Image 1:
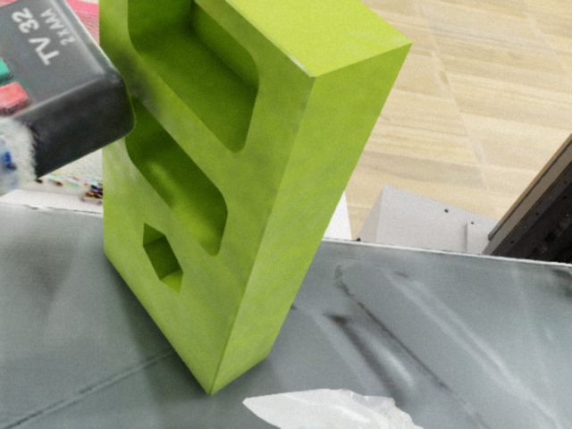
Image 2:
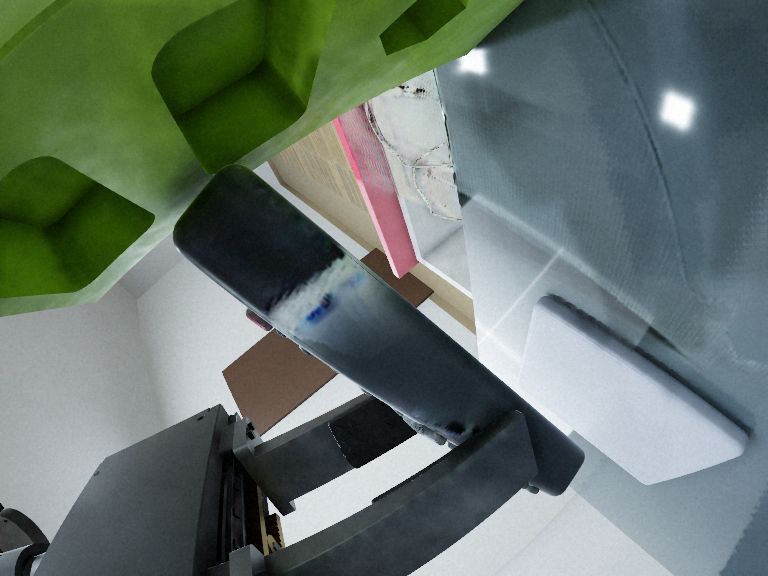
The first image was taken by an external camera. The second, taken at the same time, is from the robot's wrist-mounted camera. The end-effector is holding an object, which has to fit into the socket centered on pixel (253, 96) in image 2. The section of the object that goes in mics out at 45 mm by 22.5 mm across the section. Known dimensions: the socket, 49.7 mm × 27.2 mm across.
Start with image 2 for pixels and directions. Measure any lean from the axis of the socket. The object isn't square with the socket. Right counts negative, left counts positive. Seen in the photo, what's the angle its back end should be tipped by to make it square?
14°
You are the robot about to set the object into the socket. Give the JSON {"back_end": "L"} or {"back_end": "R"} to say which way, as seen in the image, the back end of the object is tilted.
{"back_end": "R"}
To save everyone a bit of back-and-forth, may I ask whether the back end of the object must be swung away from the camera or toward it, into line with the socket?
Toward
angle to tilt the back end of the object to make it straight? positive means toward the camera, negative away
+5°
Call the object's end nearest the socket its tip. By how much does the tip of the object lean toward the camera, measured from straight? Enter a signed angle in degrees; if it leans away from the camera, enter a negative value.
5°
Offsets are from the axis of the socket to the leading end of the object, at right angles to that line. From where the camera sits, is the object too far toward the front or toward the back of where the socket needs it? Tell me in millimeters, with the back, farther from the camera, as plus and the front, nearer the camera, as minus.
+32 mm
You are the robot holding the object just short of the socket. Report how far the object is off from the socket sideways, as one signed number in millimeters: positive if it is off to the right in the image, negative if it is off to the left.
-21 mm
